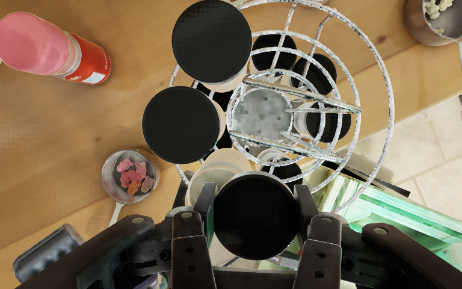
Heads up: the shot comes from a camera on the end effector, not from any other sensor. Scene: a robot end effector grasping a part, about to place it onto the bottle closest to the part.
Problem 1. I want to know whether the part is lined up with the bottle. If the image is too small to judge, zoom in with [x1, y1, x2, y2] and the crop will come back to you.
[140, 49, 380, 289]
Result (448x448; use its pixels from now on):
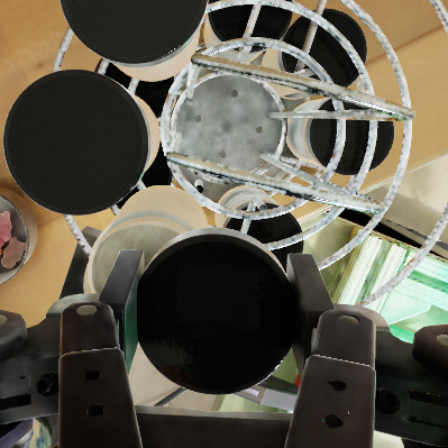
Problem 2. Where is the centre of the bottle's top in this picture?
(150,275)
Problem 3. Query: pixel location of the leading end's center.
(214,302)
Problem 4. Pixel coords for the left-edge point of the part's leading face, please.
(138,297)
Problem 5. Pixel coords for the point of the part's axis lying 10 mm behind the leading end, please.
(214,313)
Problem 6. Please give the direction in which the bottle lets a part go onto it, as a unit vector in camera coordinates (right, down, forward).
[0.03, -0.11, 0.99]
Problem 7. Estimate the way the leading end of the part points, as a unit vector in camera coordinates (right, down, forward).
[0.10, -0.07, 0.99]
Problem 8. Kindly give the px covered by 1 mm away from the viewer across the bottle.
2.9
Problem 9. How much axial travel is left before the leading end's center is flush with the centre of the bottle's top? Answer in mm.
23.3 mm
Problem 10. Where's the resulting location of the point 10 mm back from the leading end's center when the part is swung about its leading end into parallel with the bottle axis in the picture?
(216,314)
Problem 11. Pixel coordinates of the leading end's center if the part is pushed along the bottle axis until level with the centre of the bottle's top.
(211,279)
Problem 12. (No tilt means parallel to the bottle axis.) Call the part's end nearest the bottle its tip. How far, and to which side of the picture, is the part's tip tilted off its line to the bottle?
4° to the right
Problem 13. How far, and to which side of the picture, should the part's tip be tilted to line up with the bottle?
4° to the left
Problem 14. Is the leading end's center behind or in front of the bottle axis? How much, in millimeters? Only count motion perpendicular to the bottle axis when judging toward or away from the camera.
0.4 mm behind
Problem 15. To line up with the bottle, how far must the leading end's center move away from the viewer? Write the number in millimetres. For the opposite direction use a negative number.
-0.4
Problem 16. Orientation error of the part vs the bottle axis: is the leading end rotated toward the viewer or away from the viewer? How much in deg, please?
2° away
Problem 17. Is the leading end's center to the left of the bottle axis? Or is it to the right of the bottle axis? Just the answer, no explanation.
Right
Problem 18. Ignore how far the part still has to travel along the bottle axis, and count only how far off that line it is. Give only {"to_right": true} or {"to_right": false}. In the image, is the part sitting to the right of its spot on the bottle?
{"to_right": true}
